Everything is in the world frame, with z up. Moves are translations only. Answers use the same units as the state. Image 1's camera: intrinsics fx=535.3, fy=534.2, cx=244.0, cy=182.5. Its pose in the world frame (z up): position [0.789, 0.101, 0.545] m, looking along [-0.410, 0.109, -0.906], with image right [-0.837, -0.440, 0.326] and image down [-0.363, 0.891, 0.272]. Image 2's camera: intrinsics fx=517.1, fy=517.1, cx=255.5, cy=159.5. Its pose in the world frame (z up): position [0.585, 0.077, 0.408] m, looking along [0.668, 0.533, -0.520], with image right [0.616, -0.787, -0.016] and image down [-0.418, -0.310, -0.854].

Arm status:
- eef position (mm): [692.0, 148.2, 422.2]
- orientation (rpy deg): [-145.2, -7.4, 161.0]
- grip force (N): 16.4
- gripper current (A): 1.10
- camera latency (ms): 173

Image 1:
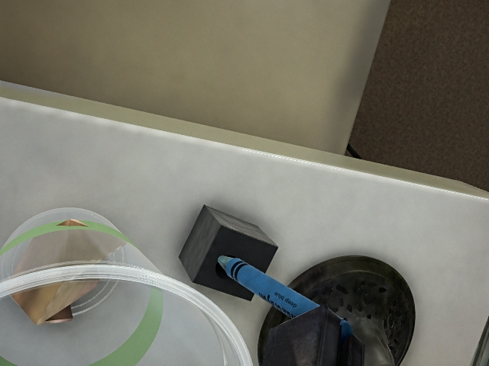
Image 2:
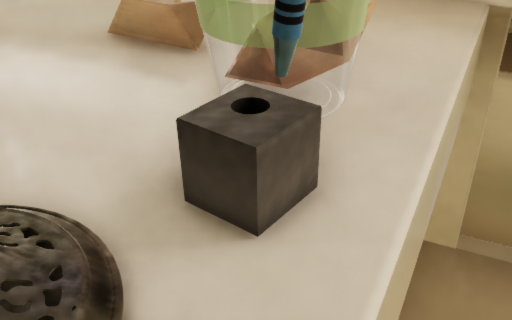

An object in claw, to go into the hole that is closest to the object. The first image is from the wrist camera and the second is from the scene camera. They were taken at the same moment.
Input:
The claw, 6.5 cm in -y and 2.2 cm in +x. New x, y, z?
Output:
[714.0, 83.2, 422.2]
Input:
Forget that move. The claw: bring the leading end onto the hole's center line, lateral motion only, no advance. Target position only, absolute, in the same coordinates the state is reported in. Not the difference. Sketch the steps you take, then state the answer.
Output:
Now at [692.0, 148.2, 422.2]
Move by [-8.2, 4.6, 0.0]
x: 692.0 - 8.2 = 683.8
y: 148.2 + 4.6 = 152.8
z: 422.2 + 0.0 = 422.2
So: [683.8, 152.8, 422.2]
